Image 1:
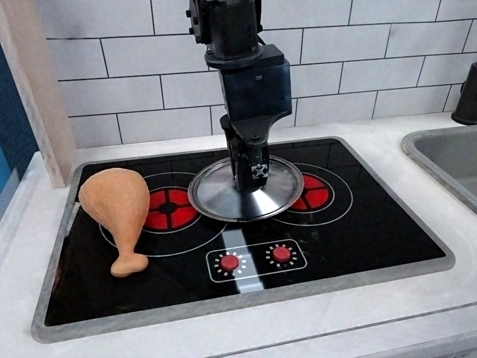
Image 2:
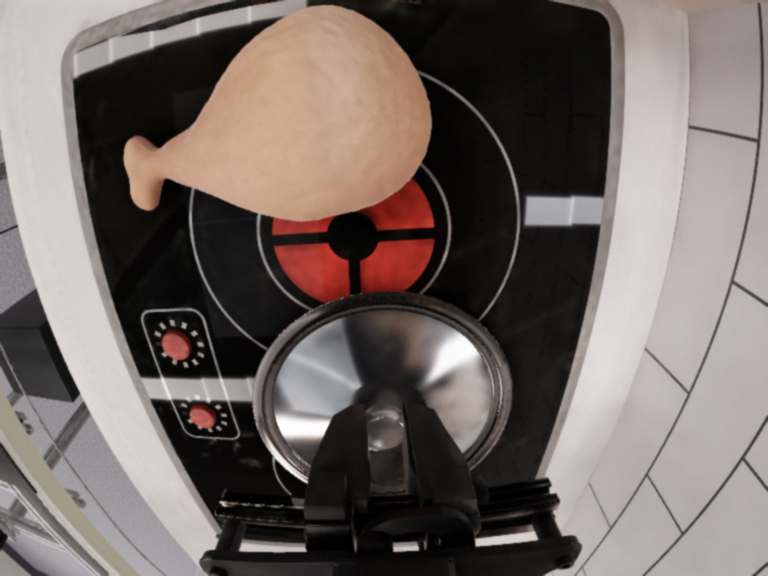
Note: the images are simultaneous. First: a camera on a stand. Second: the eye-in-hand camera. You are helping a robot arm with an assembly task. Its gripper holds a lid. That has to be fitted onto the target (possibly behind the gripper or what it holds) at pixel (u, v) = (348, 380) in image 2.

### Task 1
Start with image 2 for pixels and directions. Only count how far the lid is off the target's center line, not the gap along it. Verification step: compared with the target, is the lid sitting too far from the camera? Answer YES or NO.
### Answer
YES

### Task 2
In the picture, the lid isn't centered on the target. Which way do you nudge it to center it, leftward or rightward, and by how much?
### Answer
Leftward, 13.6 mm

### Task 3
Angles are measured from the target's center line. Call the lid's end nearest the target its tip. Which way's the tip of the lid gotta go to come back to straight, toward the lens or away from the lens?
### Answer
Toward
